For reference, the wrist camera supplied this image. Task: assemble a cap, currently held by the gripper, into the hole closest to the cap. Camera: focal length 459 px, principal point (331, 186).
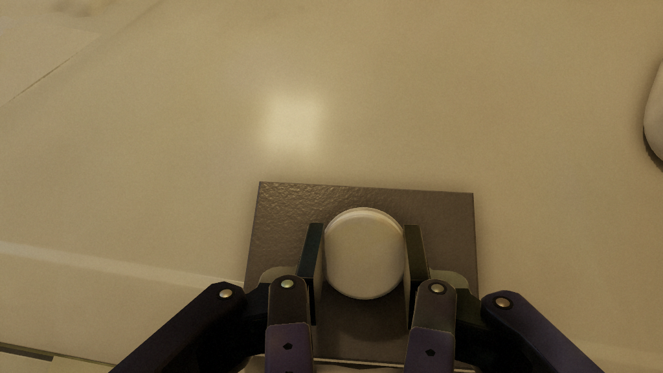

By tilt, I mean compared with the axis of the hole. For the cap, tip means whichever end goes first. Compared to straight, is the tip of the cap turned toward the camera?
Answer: No
